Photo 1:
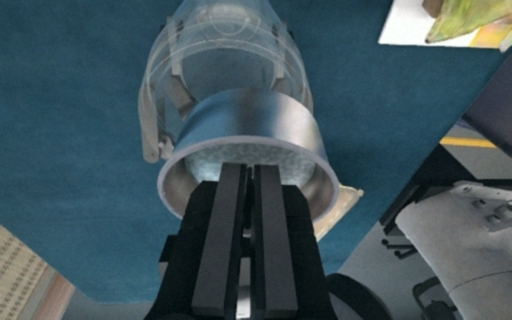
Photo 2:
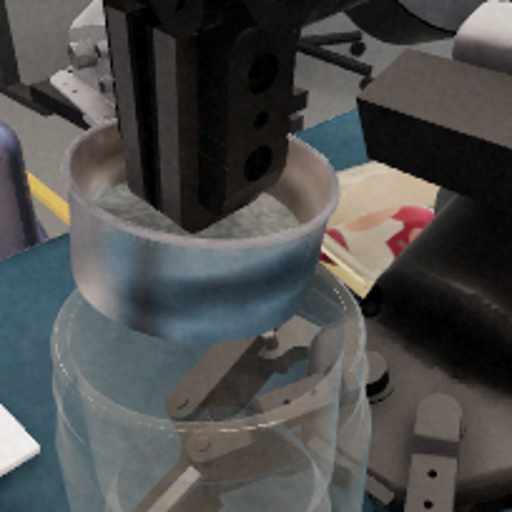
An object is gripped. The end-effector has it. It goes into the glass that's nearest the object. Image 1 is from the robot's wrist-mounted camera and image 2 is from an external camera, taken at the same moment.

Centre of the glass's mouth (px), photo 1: [229, 127]
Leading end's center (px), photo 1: [250, 147]
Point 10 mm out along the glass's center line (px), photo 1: [229, 144]
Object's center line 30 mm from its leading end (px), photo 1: [247, 228]
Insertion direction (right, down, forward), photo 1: [-0.08, -0.68, 0.73]
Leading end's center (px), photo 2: [191, 265]
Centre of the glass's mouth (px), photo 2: [206, 319]
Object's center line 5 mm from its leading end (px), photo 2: [194, 244]
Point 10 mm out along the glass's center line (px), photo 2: [204, 278]
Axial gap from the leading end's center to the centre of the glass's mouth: 8 mm
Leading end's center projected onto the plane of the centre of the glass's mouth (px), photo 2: [193, 296]
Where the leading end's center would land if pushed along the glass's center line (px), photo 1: [249, 133]
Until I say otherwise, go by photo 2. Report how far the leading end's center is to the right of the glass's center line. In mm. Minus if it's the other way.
-2
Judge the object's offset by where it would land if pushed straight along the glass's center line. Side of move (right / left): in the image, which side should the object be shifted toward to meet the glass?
Right
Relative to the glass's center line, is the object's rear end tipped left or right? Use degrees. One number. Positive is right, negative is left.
8
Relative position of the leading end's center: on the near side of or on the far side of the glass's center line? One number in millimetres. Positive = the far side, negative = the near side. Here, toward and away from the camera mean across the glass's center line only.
8
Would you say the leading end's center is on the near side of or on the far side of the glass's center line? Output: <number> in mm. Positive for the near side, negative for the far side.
-8
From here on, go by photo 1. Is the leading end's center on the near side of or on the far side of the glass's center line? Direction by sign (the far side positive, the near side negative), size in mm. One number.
3
